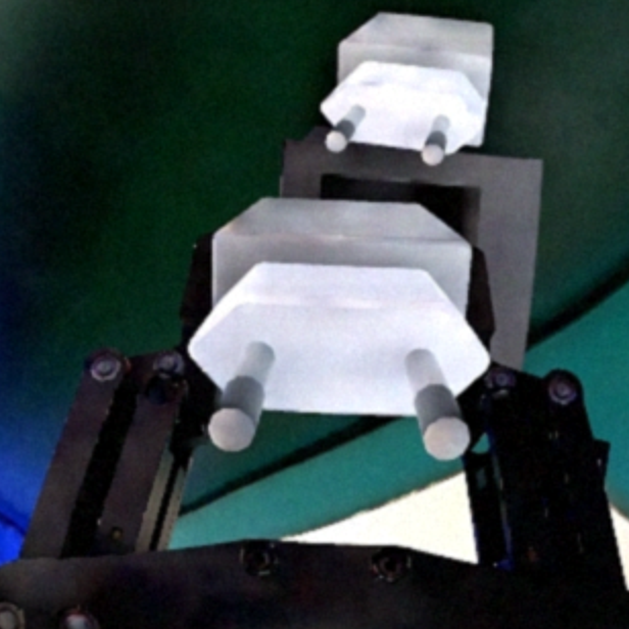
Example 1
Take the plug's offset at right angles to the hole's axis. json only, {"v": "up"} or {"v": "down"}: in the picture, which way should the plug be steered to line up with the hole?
{"v": "up"}

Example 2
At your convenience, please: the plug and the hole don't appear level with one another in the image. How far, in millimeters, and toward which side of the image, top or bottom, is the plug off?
Toward the bottom, 3.7 mm

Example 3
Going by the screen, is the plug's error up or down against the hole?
The error is down on the screen.

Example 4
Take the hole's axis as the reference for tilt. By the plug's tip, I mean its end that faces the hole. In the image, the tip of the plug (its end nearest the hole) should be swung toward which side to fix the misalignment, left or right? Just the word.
left

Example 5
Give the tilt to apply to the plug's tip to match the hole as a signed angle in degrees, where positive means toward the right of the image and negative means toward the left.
-2°

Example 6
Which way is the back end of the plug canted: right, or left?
It's canted left.

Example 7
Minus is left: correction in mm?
14.6 mm

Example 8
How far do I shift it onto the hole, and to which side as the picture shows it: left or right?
14.6 mm to the right

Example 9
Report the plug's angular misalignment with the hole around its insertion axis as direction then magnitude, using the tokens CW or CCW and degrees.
CCW 2

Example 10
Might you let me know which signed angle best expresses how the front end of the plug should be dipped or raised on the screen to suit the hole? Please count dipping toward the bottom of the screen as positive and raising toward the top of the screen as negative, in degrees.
+5°

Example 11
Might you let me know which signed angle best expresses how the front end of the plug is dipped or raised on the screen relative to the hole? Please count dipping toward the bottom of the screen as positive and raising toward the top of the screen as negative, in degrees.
-5°

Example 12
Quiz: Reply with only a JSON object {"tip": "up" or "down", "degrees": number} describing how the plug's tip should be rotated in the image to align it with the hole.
{"tip": "down", "degrees": 5}
